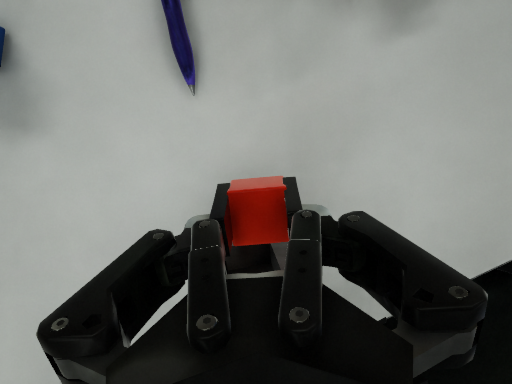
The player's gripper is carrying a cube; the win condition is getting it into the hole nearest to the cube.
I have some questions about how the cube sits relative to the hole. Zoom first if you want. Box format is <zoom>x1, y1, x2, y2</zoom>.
<zoom>150, 110, 380, 340</zoom>
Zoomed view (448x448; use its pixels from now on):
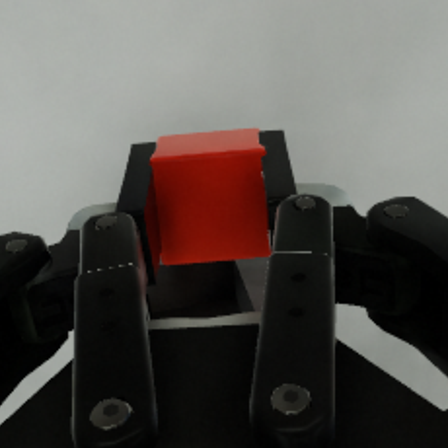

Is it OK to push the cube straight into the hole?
Not yet. Tilt the cube's rear end 10 degrees towards the camera, pivoting on its leading end. Roll it 10 degrees counterclockwise, as seen from its rear end. Shift the cube 11.3 mm left and 7.5 mm away from the camera. Then slide it straight in.

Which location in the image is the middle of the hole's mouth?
[184, 291]

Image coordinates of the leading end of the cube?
[218, 243]

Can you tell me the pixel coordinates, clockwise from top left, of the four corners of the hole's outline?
[121, 271], [231, 252], [256, 314], [128, 337]

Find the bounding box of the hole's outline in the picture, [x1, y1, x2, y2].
[121, 252, 256, 337]

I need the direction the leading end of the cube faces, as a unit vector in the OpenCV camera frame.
[0.10, 0.97, 0.22]

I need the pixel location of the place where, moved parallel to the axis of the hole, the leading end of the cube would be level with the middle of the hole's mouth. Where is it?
[224, 300]
